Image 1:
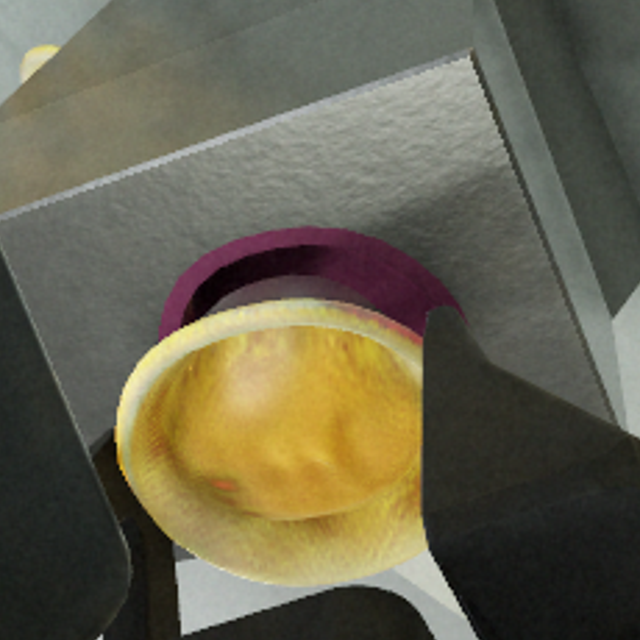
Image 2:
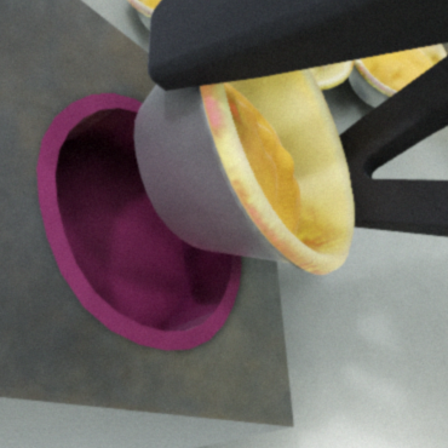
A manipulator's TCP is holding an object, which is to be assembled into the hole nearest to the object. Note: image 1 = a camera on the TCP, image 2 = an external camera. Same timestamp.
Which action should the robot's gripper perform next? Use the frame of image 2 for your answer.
Tilt the object's tail end 5° up in the image and 4° toward the camera, pivoting on its leading end. Move the object 4.6 mm down in the image and 4.7 mm toward the camera. Then push it straight in.
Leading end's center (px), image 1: [294, 357]
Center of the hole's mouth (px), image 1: [313, 362]
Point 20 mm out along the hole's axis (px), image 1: [301, 445]
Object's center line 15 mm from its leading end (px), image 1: [295, 418]
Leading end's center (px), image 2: [184, 173]
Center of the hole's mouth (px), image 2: [158, 214]
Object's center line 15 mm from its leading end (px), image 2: [250, 145]
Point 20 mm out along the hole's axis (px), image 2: [238, 172]
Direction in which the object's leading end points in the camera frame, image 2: [-0.88, 0.32, 0.35]
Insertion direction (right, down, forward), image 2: [-0.82, 0.38, 0.43]
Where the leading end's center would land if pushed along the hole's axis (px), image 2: [160, 186]
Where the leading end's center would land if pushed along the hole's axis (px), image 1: [298, 331]
